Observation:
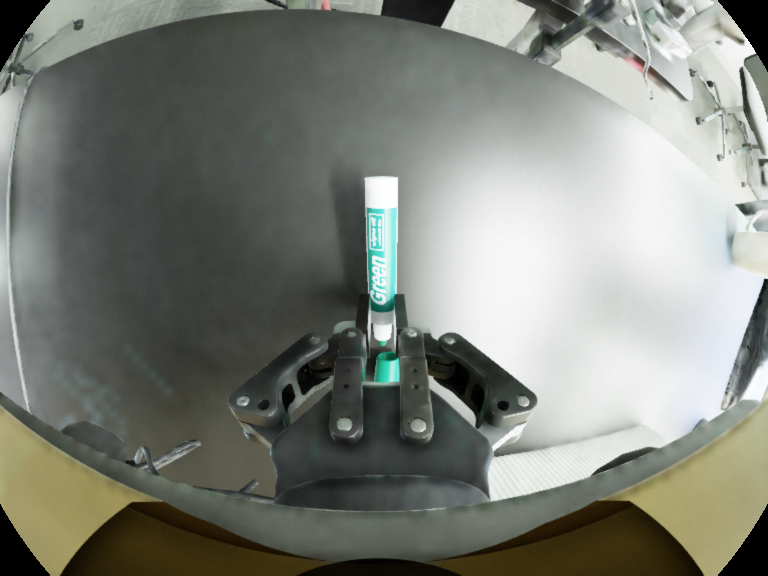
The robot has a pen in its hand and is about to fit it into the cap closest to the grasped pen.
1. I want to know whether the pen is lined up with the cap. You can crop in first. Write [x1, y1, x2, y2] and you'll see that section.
[330, 270, 450, 390]
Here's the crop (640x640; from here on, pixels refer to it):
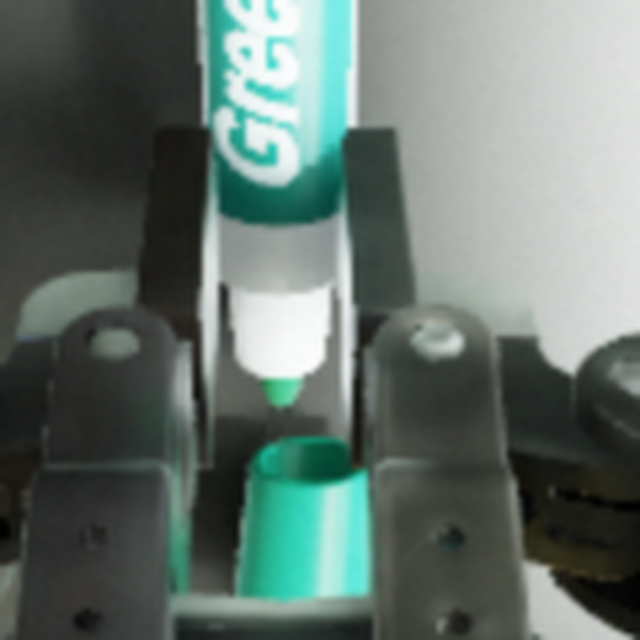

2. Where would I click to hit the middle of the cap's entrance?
(311, 461)

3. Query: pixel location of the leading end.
(280, 400)

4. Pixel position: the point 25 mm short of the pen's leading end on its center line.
(279, 232)

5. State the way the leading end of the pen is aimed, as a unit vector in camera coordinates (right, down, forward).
[0.01, 0.91, 0.41]

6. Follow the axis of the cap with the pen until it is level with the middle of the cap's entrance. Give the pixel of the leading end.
(280, 472)

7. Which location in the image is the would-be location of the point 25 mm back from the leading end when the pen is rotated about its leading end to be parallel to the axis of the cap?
(281, 216)

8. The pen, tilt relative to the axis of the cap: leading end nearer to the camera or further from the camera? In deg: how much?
12 degrees further

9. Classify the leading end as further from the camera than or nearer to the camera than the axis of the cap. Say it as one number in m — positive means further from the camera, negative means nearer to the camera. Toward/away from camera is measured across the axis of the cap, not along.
-0.0035

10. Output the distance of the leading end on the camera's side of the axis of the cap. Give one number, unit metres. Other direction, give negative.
0.0035
